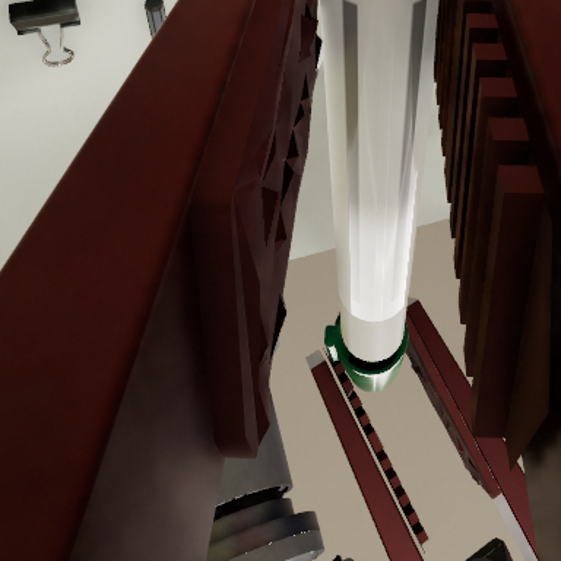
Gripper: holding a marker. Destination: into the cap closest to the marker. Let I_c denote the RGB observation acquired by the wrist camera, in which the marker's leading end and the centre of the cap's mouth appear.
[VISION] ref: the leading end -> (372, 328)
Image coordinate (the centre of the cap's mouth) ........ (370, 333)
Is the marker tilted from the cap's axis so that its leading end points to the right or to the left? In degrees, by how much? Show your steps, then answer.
Leading end at (372, 328)
50 mm back along its center line: (375, 220)
If it were straight, that would be at (369, 270)
The difference has a component of 6.4 px to the right
At about 6.27 px/mm, that's 6.4 / 6.27 = 1.0 mm
Its tail end leans asin(1.0 / 50) = 1° that way, so its leading end points to the left
=> Left, 1°

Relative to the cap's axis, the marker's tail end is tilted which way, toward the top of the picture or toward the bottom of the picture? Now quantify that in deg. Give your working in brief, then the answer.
Leading end at (372, 328)
50 mm back along its center line: (375, 220)
If it were straight, that would be at (369, 270)
The difference has a component of 50.3 px toward the top of the picture
At about 6.45 px/mm, that's 50.3 / 6.45 = 7.8 mm
Its tail end leans asin(7.8 / 50) = 9° that way, so its leading end points toward the bottom of the picture
=> Up, 9°

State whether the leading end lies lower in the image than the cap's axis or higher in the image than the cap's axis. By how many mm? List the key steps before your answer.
Leading end at (372, 328), cap at (370, 333)
Gap along the axis ≈ 1.5 mm
Pushed straight in, it lands at (372, 330)
Its miss has a component of 2.8 px toward the top of the picture
Scale that way ≈ 5.13 px/mm
Offset = 2.8 / 5.13 = 0.5 mm
=> Higher, 0.5 mm

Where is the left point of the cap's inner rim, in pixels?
(336, 333)

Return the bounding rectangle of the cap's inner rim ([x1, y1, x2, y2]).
[337, 297, 404, 370]

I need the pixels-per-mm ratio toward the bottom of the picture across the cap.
5.1

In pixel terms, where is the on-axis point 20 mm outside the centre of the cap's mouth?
(369, 314)
